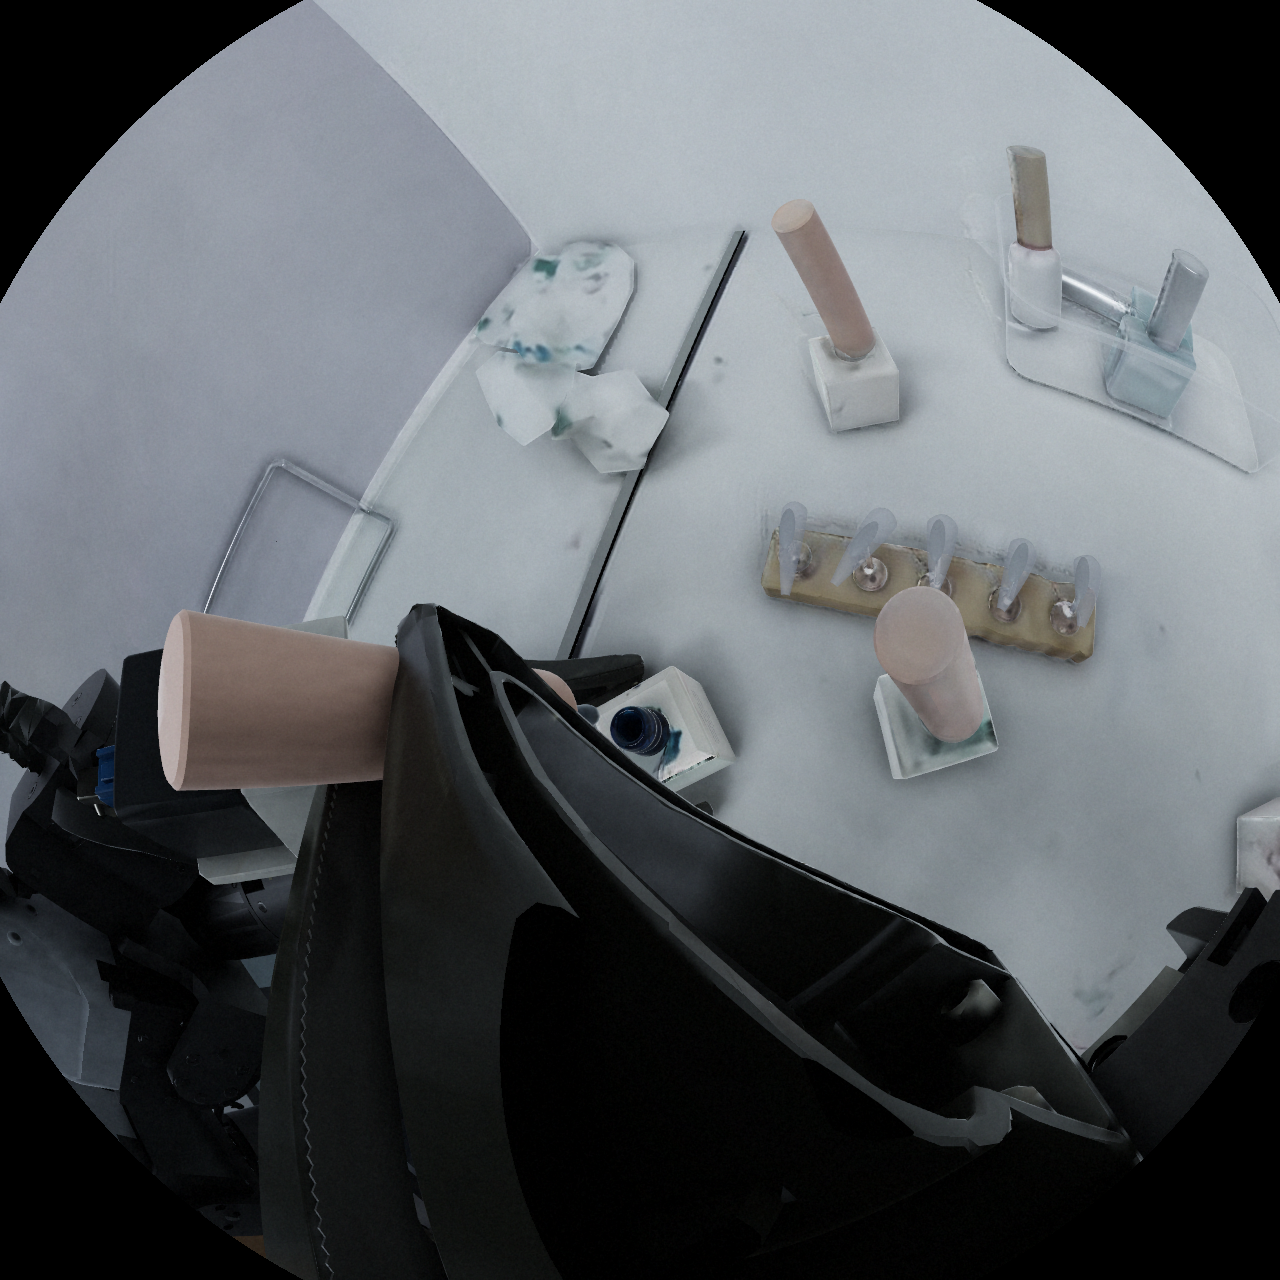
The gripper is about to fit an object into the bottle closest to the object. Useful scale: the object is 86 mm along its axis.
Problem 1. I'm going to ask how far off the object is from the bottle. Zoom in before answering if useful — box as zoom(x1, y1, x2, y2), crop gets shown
zoom(560, 650, 700, 790)
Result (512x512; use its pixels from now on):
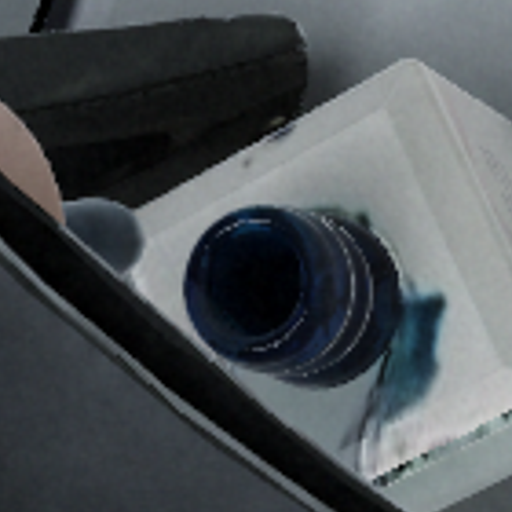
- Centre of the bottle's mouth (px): [249, 282]
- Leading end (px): [117, 240]
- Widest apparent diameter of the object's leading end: 76 px
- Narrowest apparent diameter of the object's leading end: 69 px
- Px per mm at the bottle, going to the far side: 12.7
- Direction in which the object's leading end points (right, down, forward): [0.28, 0.14, 0.95]
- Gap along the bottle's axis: 24.2 mm
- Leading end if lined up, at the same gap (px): [78, 234]
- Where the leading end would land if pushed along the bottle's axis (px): [284, 287]
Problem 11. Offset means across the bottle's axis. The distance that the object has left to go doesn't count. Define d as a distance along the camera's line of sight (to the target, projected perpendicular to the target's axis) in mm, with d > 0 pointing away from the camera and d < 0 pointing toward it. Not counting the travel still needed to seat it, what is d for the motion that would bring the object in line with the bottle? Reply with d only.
2.7
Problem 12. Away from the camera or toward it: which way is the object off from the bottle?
toward
